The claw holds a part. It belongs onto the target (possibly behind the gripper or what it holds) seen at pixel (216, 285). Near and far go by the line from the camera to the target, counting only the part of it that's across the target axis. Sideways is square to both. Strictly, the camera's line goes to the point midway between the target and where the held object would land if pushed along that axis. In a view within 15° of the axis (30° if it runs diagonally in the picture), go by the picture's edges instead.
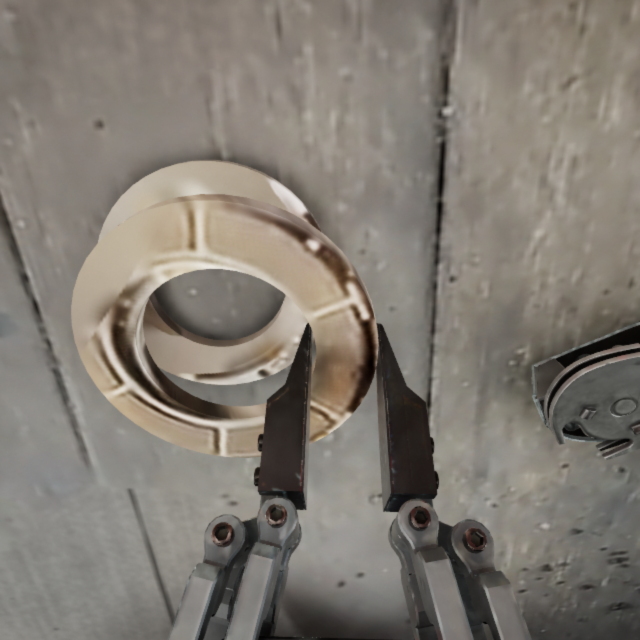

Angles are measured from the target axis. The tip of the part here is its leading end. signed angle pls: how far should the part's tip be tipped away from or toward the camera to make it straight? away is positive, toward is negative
+8°
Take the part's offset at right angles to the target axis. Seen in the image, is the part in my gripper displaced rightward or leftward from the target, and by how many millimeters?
Rightward, 13.4 mm
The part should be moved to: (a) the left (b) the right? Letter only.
a
